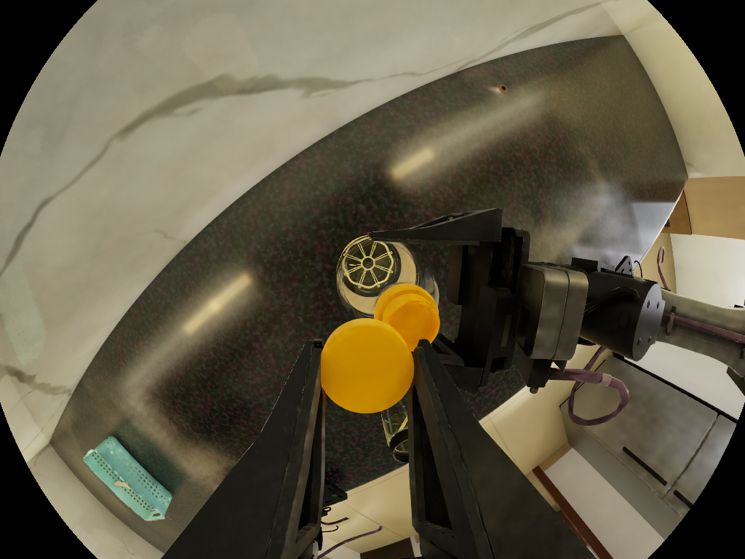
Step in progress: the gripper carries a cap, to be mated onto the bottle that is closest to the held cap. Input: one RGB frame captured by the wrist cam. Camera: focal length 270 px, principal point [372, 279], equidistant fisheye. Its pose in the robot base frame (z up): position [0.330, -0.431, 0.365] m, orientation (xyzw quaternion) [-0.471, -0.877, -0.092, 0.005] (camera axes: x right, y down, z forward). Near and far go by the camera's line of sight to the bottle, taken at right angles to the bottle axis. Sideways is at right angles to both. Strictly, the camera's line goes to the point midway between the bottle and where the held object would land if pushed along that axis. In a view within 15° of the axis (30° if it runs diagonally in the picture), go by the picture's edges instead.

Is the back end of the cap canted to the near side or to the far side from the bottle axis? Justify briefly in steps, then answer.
If it were straight, the cap would be seen about 26° from end-on
It's seen about 16° from end-on
Its back end leans 26 - 16 = 10° to the near side, so its leading end points to the far side
Answer: near side
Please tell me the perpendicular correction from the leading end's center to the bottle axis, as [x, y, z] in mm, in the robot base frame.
[-14.5, 18.7, 0.0]
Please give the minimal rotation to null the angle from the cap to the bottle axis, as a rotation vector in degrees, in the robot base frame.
[-7, 7, 0]
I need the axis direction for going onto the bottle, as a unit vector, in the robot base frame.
[0.00, 0.00, -1.00]
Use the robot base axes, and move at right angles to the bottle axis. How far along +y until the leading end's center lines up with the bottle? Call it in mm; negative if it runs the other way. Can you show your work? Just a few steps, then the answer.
Move right ≈ 22.3 mm, along [-0.84, 0.54, 0.00]
Move to the far side ≈ 7.9 mm, along [0.54, 0.84, 0.00]
y: 22.3 × 0.54 + 7.9 × 0.84 = 18.7 mm
Answer: +18.7
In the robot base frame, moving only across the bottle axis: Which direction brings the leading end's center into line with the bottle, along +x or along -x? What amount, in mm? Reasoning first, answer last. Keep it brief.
Move right ≈ 22.3 mm, along [-0.84, 0.54, 0.00]
Move to the far side ≈ 7.9 mm, along [0.54, 0.84, 0.00]
x: 22.3 × -0.84 + 7.9 × 0.54 = -14.5 mm
Answer: -x, 14.5 mm
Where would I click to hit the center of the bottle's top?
[413, 326]
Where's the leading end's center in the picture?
[365, 360]
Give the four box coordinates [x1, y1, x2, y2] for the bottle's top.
[386, 299, 440, 352]
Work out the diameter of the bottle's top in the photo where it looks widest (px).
56 px
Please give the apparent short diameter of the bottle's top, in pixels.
51 px
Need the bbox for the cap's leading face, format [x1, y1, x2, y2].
[322, 318, 408, 399]
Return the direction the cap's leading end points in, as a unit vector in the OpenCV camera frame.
[-0.06, 0.02, 1.00]
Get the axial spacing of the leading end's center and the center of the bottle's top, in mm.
28.3 mm
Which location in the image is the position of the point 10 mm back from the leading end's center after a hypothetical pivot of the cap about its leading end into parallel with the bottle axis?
[367, 374]
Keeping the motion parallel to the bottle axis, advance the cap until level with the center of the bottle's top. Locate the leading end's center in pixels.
[360, 331]
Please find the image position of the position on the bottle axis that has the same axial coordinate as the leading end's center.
[433, 352]
